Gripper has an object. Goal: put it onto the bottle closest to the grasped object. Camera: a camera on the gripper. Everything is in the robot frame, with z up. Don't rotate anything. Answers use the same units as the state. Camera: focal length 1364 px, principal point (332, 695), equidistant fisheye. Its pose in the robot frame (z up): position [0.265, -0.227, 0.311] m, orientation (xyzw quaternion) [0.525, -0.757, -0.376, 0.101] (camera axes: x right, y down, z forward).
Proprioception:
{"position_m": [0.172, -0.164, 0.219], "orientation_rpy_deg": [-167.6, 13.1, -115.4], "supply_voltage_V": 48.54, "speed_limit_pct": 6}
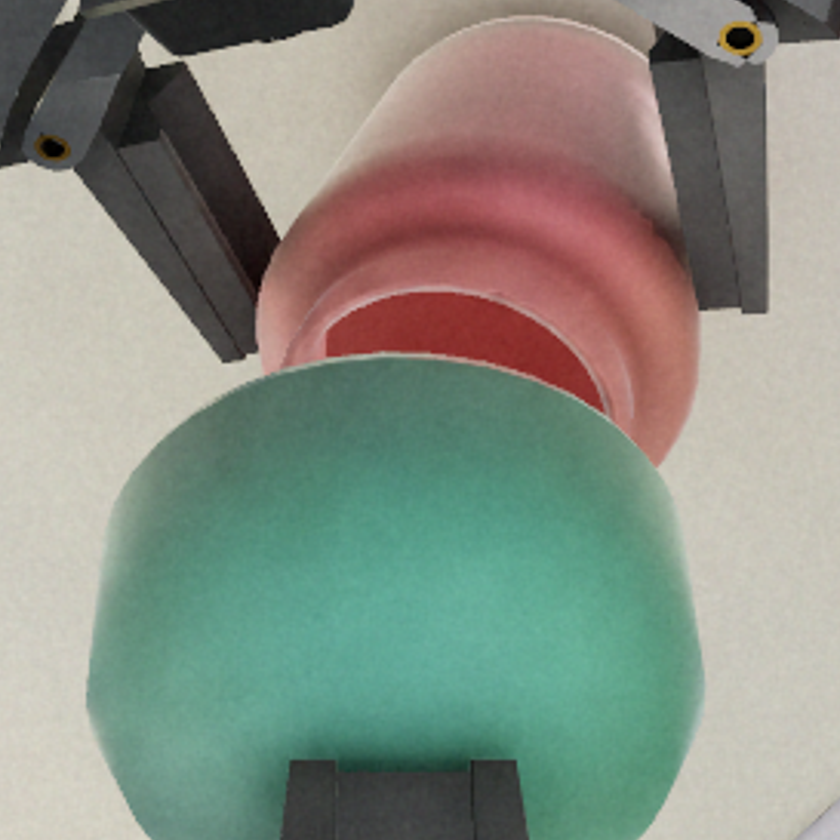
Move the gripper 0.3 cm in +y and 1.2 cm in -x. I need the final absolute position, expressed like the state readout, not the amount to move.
[0.160, -0.161, 0.219]
